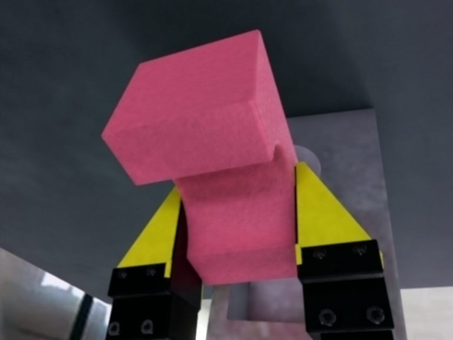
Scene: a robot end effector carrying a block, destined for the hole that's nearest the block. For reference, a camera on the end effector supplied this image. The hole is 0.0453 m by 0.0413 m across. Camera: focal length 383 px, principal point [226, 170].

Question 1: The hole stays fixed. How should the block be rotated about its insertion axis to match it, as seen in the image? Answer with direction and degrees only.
clockwise 4.5 degrees
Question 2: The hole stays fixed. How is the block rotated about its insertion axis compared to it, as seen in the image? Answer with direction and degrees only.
counterclockwise 4.5 degrees
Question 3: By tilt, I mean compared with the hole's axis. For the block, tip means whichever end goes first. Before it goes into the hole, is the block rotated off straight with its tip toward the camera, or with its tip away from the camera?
It's rotated with its tip toward the camera.
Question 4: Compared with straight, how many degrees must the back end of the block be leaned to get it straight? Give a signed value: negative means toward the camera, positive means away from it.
-8.3°
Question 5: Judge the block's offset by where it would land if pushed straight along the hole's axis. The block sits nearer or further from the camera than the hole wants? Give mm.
Further, 2.8 mm.
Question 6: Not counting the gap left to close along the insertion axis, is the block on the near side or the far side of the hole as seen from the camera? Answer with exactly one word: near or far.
far
